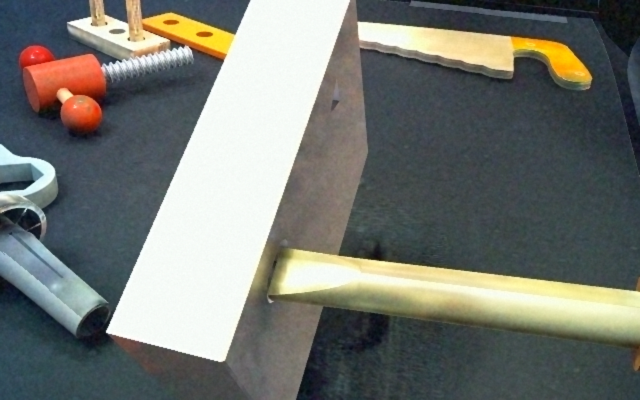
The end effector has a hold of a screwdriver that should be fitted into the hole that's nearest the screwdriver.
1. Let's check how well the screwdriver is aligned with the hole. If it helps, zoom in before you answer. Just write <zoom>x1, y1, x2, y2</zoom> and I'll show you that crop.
<zoom>190, 100, 490, 400</zoom>
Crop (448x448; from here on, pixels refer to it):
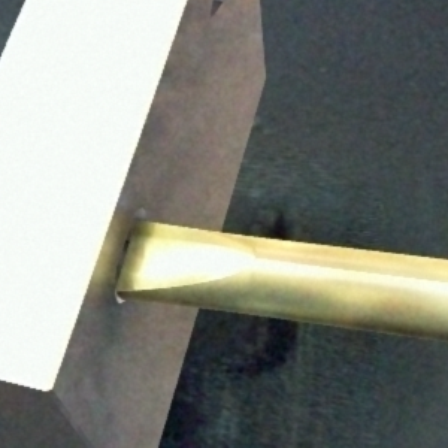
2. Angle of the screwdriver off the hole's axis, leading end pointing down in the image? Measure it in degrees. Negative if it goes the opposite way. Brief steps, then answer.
Leading end at (126, 259)
30 mm back along its center line: (322, 284)
If it were straight, that would be at (321, 302)
The difference has a component of 17.3 px up in the image
At about 6.95 px/mm, that's 17.3 / 6.95 = 2.5 mm
Its rear end leans asin(2.5 / 30) = 5° that way, so its leading end points down in the image
Final answer: +5
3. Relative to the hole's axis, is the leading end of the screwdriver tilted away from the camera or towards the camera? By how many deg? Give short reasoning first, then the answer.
If it were straight, the screwdriver would be seen about 75° from end-on
It's seen about 70° from end-on
Its rear end leans 75 - 70 = 5° towards the camera, so its leading end points away from the camera
Final answer: Away, 5°
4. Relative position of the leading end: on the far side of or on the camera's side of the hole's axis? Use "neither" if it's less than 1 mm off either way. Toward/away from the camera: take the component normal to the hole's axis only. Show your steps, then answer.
Leading end at (126, 259), hole at (131, 255)
Gap along the axis ≈ 1.1 mm
Pushed straight in, it lands at (120, 257)
Its miss has a component of 10.3 px towards the camera
Scale that way ≈ 1.69 px/mm
Offset = 10.3 / 1.69 = 6.1 mm
Final answer: Camera's side
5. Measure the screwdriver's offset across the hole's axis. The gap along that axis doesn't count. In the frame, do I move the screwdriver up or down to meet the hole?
up
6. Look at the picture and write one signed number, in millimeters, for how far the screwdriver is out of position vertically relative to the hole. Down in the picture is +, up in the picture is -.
+0.7 mm
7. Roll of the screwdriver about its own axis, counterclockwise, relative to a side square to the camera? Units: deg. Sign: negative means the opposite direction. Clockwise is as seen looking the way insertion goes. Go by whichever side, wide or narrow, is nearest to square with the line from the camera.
-24
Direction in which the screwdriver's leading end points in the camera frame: [-0.95, -0.09, 0.29]
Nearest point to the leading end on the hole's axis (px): (137, 256)
